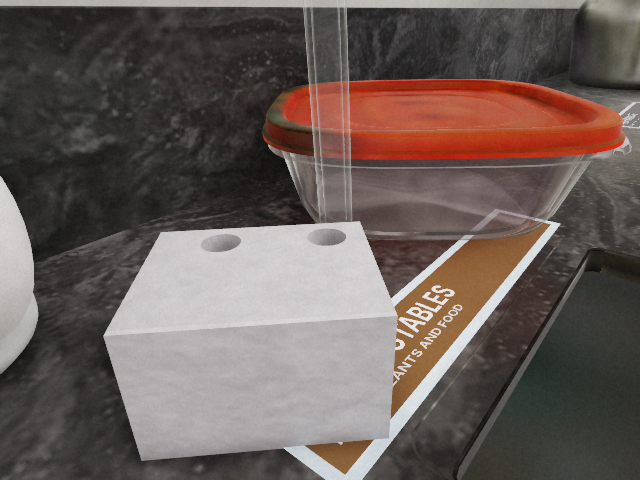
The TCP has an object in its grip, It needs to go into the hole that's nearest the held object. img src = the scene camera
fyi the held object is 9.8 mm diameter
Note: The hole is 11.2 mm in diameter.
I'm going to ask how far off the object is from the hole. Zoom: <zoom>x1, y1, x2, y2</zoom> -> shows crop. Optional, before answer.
<zoom>240, 80, 430, 270</zoom>
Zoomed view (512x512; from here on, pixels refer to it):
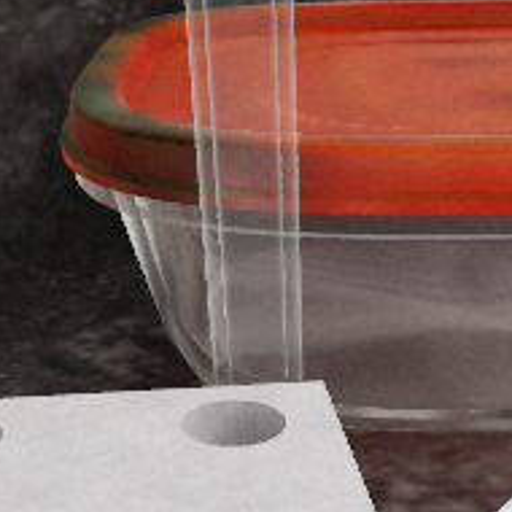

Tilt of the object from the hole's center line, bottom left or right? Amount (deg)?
Right, 2.3°

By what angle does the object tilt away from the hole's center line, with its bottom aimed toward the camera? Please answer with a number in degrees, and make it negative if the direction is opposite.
-5.3

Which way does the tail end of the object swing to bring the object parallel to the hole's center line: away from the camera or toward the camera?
Away

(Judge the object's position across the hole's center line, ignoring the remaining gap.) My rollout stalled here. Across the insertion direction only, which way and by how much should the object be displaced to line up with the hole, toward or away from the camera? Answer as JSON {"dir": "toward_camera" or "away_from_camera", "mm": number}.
{"dir": "toward_camera", "mm": 6}

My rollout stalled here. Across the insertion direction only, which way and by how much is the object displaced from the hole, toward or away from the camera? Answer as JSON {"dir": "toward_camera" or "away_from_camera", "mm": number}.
{"dir": "away_from_camera", "mm": 6}
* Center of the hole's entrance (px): (233, 422)
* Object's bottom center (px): (258, 373)
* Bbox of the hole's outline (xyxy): [181, 400, 286, 446]
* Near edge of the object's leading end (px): (259, 396)
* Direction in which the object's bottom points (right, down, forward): [0.06, 0.85, 0.53]
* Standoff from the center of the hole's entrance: 3 mm
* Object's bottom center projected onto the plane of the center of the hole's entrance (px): (258, 397)
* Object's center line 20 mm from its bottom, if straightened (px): (257, 194)
